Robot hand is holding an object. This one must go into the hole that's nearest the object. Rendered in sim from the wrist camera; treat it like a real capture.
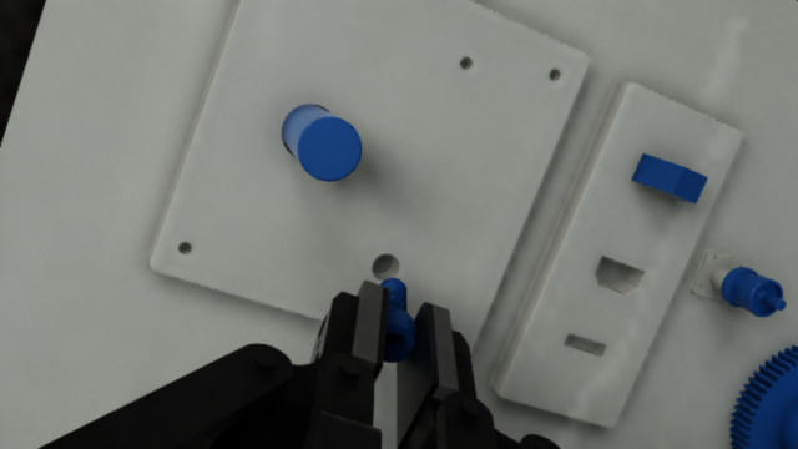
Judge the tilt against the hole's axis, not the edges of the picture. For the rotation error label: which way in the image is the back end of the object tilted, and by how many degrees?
Left, 13°

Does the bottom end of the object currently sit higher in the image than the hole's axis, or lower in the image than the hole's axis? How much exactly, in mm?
lower, 2 mm

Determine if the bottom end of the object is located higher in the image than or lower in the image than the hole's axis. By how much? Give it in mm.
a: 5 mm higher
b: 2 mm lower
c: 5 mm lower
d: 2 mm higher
b

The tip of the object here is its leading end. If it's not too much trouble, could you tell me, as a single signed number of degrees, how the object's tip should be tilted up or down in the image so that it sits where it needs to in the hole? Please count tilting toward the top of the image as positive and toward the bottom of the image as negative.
-13°

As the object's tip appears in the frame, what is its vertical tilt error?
Tip tilted up

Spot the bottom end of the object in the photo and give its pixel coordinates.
(393, 289)

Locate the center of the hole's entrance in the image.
(385, 267)

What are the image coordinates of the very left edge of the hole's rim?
(372, 268)

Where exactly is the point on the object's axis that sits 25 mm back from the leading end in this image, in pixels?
(392, 336)

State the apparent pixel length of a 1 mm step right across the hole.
3.0

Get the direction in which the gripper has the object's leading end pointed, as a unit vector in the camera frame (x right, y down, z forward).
[0.00, -0.44, 0.90]

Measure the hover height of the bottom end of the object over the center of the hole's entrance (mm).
17 mm

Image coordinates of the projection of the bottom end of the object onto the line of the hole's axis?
(397, 283)

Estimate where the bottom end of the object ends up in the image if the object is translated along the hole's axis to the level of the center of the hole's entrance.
(381, 273)

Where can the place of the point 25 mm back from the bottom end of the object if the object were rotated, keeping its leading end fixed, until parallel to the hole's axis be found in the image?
(413, 317)
